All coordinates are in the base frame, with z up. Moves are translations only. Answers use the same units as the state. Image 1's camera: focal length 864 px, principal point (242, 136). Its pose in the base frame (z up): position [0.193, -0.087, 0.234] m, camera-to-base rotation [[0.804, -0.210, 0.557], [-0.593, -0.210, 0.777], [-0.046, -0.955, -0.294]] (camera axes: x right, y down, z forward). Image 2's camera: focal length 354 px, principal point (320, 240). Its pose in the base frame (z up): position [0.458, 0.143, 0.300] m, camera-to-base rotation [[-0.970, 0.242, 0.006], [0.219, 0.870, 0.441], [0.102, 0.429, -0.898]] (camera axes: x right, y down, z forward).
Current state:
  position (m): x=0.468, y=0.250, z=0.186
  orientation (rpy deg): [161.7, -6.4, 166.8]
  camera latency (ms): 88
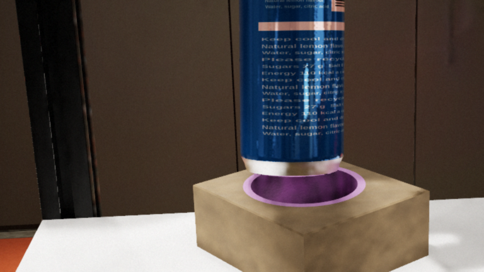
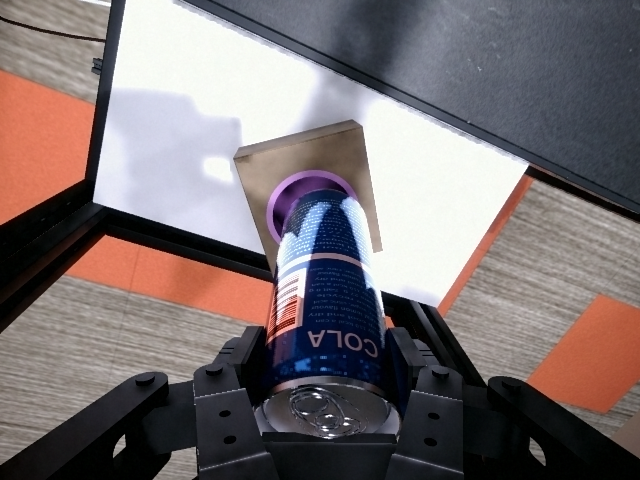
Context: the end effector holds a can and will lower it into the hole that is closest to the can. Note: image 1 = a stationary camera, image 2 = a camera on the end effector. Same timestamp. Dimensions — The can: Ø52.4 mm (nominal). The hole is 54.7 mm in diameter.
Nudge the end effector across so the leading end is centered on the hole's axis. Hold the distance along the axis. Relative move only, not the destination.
x=0.007, y=-0.001, z=0.000
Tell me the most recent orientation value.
[161.7, -6.4, 166.8]
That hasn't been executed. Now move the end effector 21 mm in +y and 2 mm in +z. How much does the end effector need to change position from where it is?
x=0.000, y=0.021, z=0.002
